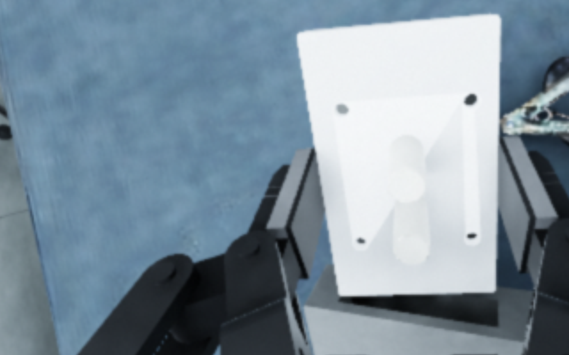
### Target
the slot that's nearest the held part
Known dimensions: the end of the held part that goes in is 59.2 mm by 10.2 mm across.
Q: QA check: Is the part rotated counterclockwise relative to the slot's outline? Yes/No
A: Yes

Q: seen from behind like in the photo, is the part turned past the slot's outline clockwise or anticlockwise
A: anticlockwise

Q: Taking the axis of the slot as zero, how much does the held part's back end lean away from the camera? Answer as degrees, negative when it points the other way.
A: 4

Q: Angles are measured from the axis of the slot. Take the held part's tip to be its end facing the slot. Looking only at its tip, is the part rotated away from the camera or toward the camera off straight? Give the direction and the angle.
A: Toward the camera, 4°

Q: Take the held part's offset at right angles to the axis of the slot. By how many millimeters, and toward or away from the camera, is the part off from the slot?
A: 3.8 mm away from the camera.

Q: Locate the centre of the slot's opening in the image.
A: x=416, y=301

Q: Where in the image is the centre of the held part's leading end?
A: x=415, y=285

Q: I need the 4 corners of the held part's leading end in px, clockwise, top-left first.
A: x=343, y=278, x=490, y=273, x=496, y=292, x=338, y=296

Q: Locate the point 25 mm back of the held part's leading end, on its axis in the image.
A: x=411, y=230

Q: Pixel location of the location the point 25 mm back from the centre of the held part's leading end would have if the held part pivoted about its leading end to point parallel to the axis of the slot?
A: x=412, y=233

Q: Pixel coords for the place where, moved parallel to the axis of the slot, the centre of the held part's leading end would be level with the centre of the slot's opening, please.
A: x=416, y=293

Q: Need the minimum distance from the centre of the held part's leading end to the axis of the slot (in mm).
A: 3.8
